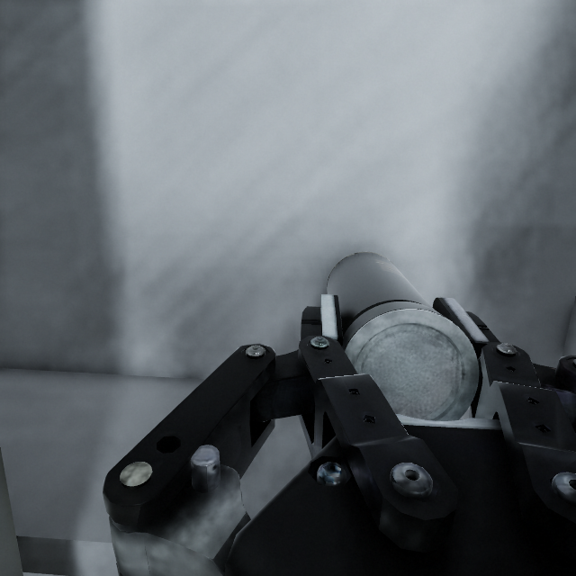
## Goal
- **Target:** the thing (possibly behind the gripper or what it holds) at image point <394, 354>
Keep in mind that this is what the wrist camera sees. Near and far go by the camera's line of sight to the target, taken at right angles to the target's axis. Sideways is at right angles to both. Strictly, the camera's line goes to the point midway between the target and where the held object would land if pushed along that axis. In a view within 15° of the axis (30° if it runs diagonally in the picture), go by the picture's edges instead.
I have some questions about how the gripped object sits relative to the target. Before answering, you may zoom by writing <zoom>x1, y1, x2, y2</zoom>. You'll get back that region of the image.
<zoom>260, 320, 490, 550</zoom>
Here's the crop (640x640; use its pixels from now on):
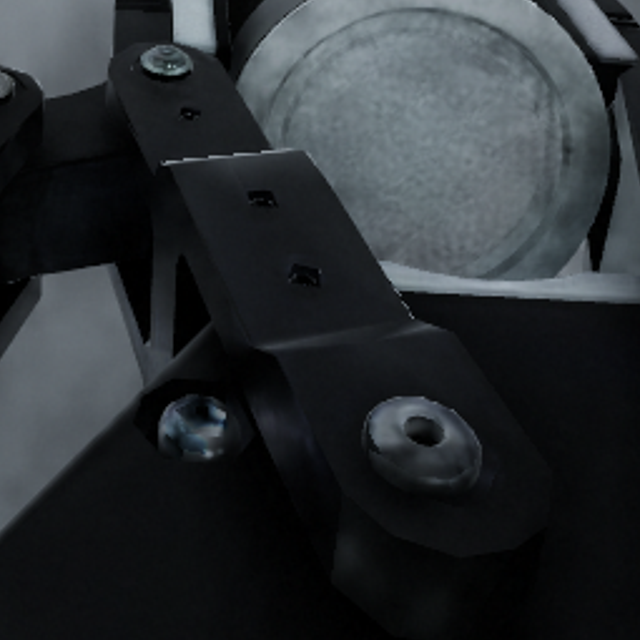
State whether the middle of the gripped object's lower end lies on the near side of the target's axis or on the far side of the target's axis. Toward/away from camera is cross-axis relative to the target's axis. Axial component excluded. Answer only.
Near side
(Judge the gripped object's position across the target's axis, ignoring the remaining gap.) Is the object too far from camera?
No
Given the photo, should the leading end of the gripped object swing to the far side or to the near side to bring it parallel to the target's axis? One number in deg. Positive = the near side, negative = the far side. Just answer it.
7
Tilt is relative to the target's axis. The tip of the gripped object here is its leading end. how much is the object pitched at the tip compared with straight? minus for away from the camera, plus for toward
-7°
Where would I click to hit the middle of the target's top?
[375, 95]
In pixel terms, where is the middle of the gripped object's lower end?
[388, 118]
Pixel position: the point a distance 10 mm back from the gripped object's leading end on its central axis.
[406, 147]
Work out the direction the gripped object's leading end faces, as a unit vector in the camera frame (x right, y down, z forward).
[0.06, -0.14, 0.99]
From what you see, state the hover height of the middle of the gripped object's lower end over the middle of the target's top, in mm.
11
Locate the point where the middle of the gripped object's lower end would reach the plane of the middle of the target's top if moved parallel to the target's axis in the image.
[371, 80]
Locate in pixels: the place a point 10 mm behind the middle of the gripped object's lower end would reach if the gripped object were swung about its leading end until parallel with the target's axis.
[406, 158]
